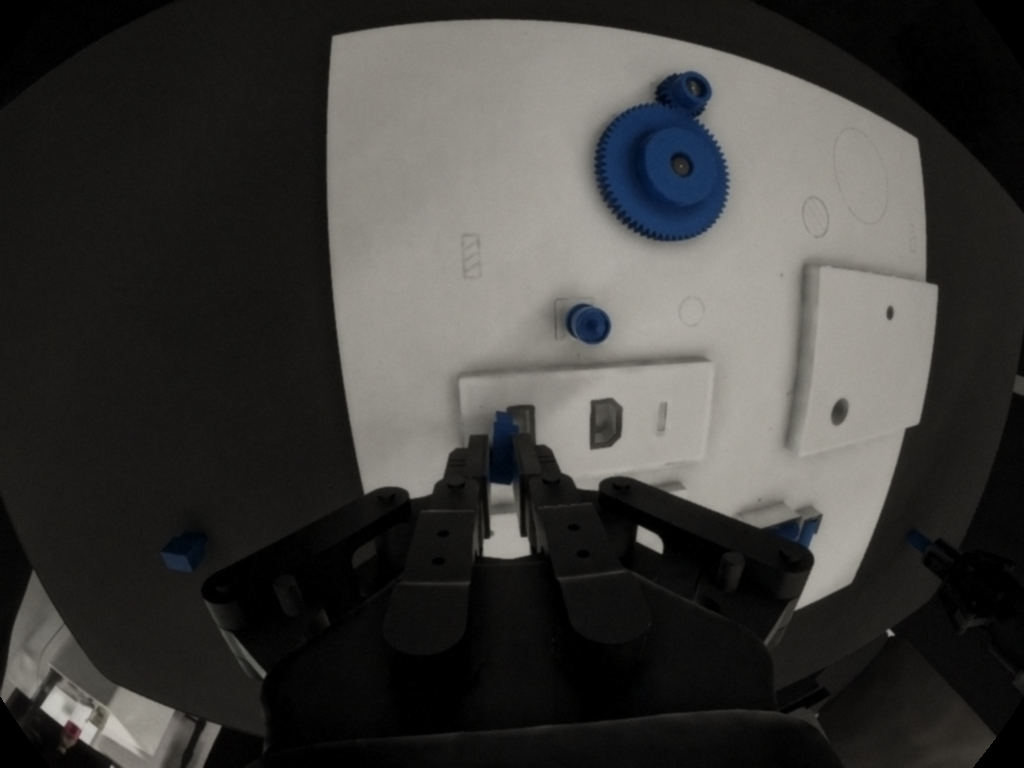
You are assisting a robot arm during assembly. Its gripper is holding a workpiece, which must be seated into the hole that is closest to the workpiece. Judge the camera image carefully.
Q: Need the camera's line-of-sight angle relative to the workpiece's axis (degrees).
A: 37
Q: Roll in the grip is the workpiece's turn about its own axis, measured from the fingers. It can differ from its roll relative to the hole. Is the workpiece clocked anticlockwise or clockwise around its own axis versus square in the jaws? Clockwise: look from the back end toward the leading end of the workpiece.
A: Clockwise
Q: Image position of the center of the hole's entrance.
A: [521, 432]
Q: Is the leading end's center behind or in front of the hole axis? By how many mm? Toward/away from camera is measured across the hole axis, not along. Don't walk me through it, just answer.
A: 5.5 mm in front
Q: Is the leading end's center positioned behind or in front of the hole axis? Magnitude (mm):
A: 5.5 mm in front
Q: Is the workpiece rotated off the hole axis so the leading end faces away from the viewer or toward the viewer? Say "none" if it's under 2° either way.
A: Toward
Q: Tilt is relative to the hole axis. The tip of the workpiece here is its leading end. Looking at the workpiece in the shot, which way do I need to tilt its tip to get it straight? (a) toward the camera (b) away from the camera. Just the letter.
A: b
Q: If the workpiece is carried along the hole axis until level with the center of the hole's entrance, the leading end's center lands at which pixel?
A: [498, 425]
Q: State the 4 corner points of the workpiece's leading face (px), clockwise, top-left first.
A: [496, 410], [512, 413], [502, 448], [487, 446]
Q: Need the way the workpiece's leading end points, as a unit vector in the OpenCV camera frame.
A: [-0.06, -0.50, 0.86]
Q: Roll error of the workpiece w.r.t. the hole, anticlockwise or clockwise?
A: Clockwise
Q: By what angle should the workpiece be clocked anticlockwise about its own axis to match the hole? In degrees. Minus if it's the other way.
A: 14
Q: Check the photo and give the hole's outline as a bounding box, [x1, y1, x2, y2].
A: [511, 409, 530, 453]
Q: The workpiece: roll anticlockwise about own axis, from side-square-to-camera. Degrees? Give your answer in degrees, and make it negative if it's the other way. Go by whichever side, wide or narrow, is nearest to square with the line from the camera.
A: -14
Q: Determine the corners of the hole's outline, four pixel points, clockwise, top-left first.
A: [511, 411], [529, 409], [530, 452], [513, 453]
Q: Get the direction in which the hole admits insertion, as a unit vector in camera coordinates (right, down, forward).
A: [-0.10, -0.26, 0.96]
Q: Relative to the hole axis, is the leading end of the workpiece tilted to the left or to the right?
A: Right
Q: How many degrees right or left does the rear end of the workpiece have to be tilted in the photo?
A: 6° right.
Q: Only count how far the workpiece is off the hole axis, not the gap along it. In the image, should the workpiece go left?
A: No
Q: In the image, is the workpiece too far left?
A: Yes
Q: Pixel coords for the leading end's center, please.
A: [499, 430]
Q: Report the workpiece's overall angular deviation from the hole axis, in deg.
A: 15
